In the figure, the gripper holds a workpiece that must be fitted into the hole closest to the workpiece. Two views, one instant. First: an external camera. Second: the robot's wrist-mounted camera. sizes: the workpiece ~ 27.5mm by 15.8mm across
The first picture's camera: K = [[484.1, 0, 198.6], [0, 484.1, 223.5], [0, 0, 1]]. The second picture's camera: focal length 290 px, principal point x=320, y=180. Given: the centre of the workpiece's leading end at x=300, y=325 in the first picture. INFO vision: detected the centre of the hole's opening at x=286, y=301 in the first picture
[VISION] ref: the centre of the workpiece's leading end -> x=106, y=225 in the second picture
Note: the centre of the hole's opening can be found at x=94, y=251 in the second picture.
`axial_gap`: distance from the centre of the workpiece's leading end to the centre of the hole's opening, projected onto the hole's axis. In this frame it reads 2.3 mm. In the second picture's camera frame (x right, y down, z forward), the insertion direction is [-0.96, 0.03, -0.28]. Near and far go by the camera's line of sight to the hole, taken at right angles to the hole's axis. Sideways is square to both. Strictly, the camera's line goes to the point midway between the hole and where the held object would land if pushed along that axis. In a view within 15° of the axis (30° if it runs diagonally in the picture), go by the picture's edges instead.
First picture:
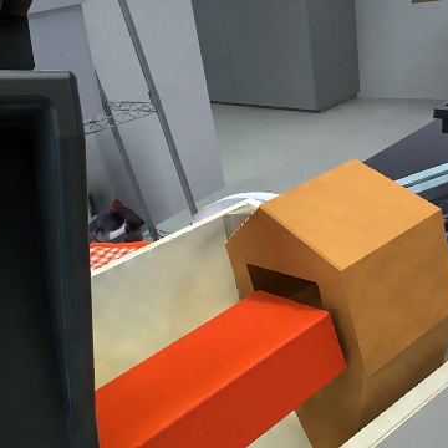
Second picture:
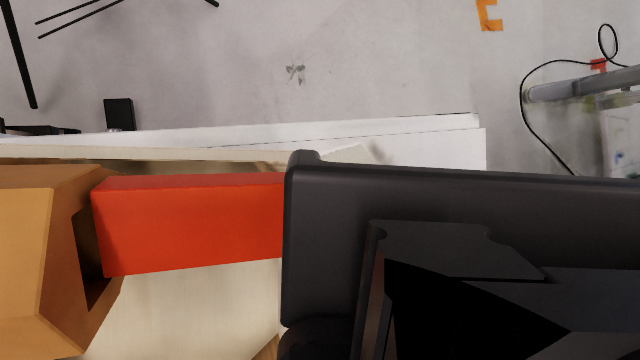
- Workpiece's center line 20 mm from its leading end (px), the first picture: x=238, y=368
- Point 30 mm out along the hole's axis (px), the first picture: x=193, y=358
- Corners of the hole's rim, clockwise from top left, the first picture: x=245, y=262, x=317, y=282, x=334, y=346, x=261, y=315
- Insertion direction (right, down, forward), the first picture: [0.82, -0.39, 0.42]
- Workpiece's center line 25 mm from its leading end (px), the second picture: x=194, y=219
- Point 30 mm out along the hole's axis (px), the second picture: x=202, y=242
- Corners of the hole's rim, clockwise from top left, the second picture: x=70, y=216, x=99, y=195, x=112, y=278, x=88, y=313
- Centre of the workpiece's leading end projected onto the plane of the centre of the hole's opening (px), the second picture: x=97, y=225
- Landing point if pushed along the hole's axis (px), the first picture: x=306, y=321
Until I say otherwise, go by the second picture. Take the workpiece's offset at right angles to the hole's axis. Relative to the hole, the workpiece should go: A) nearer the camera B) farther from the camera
A
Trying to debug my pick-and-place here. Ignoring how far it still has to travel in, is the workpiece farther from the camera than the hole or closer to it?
Farther
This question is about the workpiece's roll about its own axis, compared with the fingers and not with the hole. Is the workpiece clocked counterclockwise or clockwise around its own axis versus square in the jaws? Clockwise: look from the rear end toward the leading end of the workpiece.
Clockwise
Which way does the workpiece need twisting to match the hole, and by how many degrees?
Clockwise, 1.7°
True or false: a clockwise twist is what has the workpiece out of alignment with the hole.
False
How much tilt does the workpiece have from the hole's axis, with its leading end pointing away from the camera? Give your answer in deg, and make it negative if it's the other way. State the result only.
-1.6
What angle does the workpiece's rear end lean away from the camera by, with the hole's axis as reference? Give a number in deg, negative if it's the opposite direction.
1.6
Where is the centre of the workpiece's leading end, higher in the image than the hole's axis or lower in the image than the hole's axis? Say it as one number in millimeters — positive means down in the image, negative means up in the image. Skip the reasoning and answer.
-8
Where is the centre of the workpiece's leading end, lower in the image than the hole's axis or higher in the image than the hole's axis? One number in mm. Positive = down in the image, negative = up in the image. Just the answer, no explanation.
-8
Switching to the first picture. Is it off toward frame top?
No
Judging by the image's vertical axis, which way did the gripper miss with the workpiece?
Down
